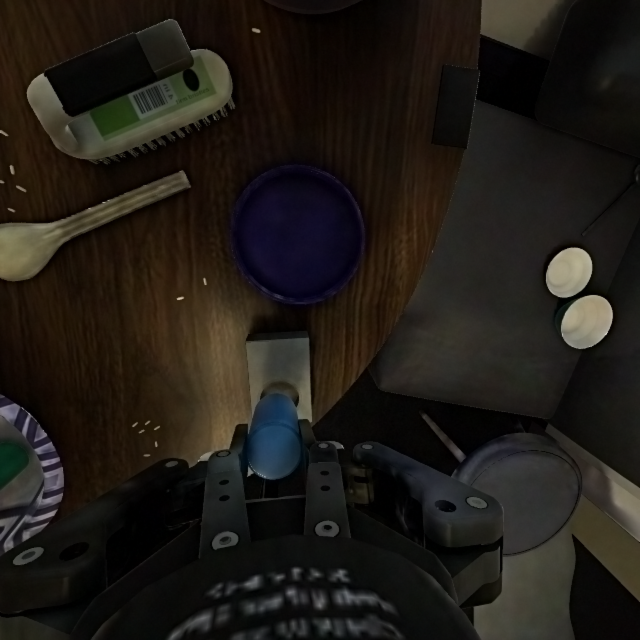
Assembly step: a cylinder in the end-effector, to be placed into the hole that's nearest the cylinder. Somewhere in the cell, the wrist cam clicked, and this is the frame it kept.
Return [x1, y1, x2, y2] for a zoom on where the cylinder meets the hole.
[180, 350, 350, 520]
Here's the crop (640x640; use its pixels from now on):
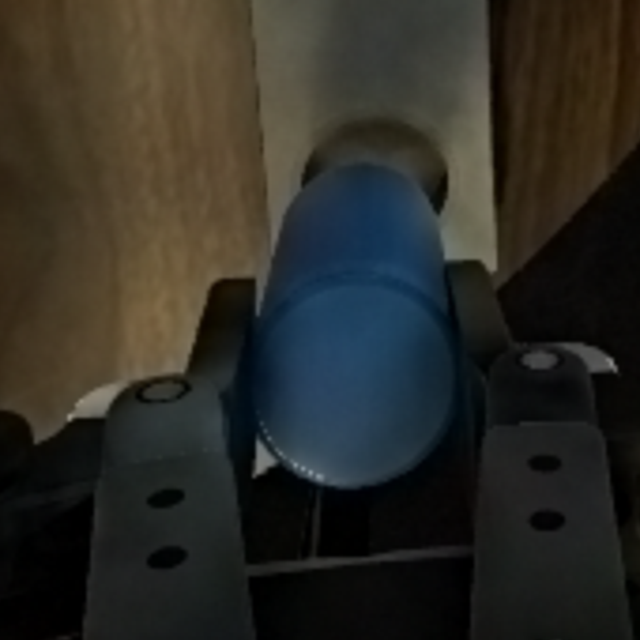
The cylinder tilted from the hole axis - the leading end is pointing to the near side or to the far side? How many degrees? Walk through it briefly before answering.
If it were straight, the cylinder would be seen about 30° from end-on
It's seen about 18° from end-on
Its back end leans 30 - 18 = 12° to the near side, so its leading end points to the far side
Final answer: Far side, 12°
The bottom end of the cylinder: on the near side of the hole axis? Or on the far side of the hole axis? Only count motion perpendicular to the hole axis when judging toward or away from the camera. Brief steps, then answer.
Leading end at x=359, y=240, hole at x=375, y=185
Gap along the axis ≈ 25.7 mm
Pushed straight in, it lands at x=362, y=175
Its miss has a component of 10.4 px to the near side
Scale that way ≈ 4.47 px/mm
Offset = 10.4 / 4.47 = 2.3 mm
Final answer: Near side
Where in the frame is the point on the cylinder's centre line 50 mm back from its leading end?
x=356, y=352
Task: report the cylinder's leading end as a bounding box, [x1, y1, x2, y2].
[279, 161, 439, 319]
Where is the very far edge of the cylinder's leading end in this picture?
x=357, y=319
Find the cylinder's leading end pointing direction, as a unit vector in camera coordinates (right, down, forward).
[-0.13, -0.02, 0.99]
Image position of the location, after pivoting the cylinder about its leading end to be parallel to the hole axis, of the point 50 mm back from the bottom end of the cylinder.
x=351, y=423
